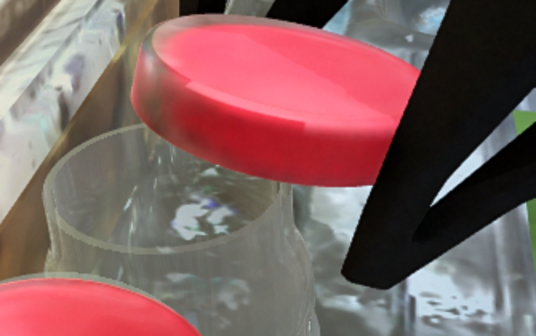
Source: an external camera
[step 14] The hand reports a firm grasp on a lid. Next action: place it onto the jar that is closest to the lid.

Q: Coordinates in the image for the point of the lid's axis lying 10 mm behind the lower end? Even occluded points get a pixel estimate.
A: (276, 81)
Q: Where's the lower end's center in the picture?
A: (266, 117)
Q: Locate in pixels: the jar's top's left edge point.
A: (41, 185)
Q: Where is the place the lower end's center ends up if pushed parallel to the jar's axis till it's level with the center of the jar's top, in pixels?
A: (268, 161)
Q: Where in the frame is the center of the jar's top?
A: (161, 179)
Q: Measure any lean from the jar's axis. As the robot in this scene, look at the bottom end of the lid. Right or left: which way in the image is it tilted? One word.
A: left
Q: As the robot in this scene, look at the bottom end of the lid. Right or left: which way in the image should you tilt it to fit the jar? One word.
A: right
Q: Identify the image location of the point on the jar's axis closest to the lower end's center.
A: (156, 137)
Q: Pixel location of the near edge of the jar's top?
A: (159, 254)
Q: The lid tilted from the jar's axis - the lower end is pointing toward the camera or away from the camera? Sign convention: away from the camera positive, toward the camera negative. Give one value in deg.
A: -5.1
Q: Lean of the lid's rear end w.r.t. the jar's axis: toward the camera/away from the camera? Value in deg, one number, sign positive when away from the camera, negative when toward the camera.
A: +5.1
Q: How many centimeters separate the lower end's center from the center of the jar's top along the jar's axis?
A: 1.31 cm
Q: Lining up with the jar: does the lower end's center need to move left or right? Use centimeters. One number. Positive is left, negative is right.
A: +2.71
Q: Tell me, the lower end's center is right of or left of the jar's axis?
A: right
